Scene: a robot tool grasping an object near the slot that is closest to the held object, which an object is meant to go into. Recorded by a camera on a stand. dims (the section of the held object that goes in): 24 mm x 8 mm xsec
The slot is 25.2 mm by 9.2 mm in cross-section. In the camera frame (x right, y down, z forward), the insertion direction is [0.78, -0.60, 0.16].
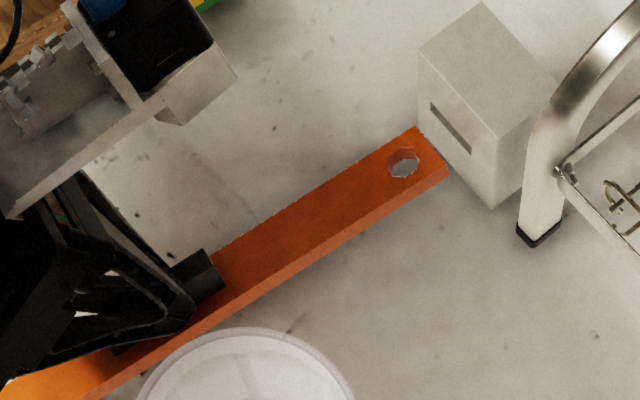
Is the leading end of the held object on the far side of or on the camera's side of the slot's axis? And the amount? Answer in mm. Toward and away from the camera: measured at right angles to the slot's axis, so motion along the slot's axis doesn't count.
Camera's side, 2.5 mm
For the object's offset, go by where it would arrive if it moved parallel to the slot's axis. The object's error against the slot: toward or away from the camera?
Toward
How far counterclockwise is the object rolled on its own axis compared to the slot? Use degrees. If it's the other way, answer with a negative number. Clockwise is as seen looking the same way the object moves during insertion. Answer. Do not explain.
18
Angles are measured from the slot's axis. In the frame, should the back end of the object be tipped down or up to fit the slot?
down
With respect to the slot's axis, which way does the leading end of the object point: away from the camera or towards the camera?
Towards
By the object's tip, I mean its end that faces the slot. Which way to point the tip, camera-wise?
Away from the camera.
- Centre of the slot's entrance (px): [450, 128]
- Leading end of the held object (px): [432, 150]
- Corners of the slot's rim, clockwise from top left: [430, 101], [471, 147], [471, 156], [430, 110]
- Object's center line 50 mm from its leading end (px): [324, 218]
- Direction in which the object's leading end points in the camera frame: [0.84, -0.53, 0.08]
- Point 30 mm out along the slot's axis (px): [391, 174]
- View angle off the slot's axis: 76°
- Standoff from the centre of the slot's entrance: 11.6 mm
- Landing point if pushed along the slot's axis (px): [455, 132]
